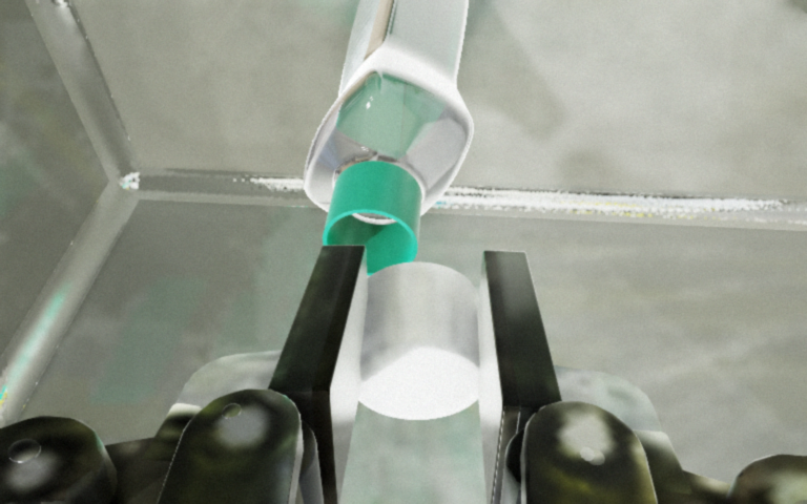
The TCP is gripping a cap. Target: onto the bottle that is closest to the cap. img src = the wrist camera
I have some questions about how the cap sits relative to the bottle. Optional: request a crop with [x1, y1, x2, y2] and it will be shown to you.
[270, 160, 580, 470]
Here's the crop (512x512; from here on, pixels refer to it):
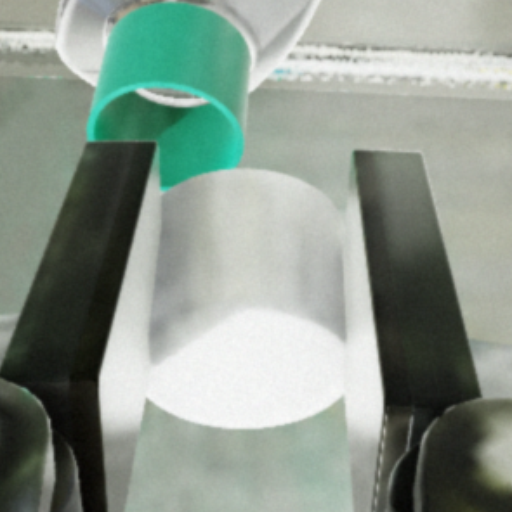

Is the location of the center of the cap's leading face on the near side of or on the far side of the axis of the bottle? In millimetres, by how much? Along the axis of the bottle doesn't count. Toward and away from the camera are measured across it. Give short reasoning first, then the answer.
Leading end at (242, 237), bottle at (165, 140)
Gap along the axis ≈ 16.5 mm
Pushed straight on, it lands at (250, 135)
Its miss has a component of 15.2 px to the near side
Scale that way ≈ 5.44 px/mm
Offset = 15.2 / 5.44 = 2.8 mm
=> near side, 2.8 mm

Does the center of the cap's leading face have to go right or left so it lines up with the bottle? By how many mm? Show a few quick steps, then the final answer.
Leading end at (242, 237), bottle at (165, 140)
Gap along the axis ≈ 16.5 mm
Pushed straight on, it lands at (250, 135)
Its miss has a component of 84.3 px right
Scale that way ≈ 7.9 px/mm
Offset = 84.3 / 7.9 = 10.7 mm
=> left, 10.7 mm

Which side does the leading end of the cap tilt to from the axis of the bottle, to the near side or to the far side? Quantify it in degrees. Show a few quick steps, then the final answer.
If it were straight, the cap would be seen about 52° from end-on
It's seen about 50° from end-on
Its back end leans 52 - 50 = 2° to the near side, so its leading end points to the far side
=> far side, 2°

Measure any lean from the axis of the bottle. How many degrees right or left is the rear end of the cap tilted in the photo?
4° right.

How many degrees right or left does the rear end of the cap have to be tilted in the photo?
4° left.

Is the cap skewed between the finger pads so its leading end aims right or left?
left
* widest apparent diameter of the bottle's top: 158 px
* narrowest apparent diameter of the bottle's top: 107 px
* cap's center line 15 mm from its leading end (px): (243, 348)
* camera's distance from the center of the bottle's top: 12.8 cm
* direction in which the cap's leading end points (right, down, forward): [0.00, -0.71, 0.70]
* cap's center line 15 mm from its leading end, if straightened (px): (233, 350)
